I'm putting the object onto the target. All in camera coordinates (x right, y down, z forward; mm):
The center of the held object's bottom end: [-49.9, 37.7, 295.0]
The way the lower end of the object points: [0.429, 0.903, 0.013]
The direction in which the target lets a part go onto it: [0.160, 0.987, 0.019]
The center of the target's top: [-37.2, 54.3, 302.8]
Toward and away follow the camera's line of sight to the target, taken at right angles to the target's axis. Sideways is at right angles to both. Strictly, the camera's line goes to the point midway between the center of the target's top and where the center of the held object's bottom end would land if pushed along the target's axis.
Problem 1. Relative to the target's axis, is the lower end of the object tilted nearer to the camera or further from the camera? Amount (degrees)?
3° nearer

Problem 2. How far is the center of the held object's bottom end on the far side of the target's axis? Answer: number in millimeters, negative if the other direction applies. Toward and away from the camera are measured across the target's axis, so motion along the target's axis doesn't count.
-6

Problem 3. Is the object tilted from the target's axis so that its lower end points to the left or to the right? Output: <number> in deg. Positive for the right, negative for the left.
16

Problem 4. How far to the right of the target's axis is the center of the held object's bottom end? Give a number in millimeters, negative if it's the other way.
-11
